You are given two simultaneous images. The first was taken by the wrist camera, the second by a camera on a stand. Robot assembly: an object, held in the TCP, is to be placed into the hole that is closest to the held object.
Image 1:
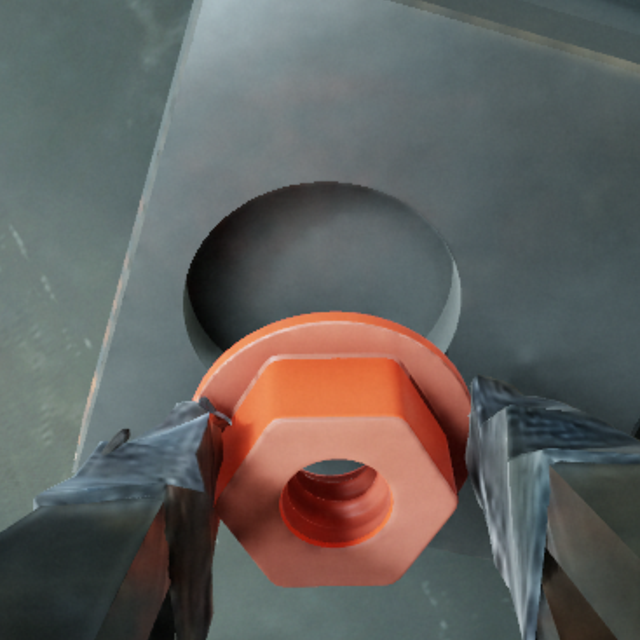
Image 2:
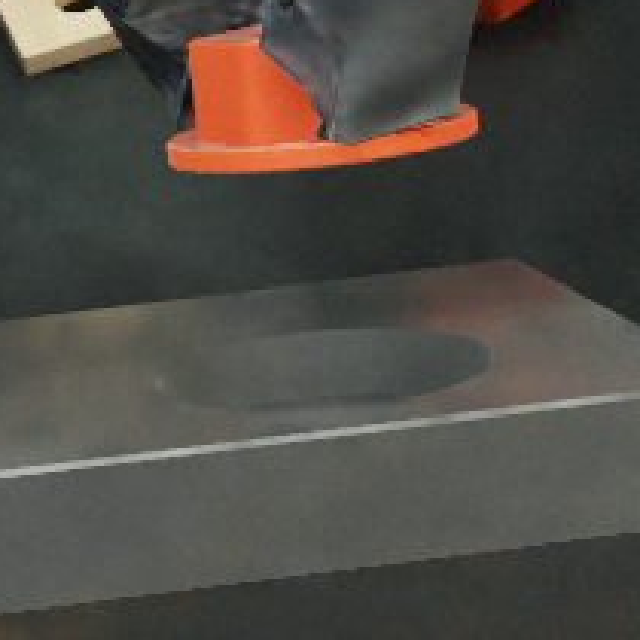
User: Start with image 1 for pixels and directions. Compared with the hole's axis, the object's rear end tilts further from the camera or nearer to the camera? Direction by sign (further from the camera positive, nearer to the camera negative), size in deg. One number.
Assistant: -1

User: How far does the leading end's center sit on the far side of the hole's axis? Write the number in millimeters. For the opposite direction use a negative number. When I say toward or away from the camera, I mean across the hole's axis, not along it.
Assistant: +2

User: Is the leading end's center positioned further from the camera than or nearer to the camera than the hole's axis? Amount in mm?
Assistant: Further, 2 mm
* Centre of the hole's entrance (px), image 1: [322, 306]
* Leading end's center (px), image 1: [331, 432]
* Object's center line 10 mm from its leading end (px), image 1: [335, 485]
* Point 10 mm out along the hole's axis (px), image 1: [325, 347]
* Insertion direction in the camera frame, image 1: [-0.04, -0.51, 0.86]
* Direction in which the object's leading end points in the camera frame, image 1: [-0.03, -0.49, 0.87]
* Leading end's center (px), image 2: [321, 148]
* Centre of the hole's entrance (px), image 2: [323, 366]
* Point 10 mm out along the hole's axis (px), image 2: [314, 279]
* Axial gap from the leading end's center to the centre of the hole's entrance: 24 mm
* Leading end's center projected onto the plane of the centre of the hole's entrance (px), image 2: [342, 362]
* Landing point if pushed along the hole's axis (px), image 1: [322, 322]
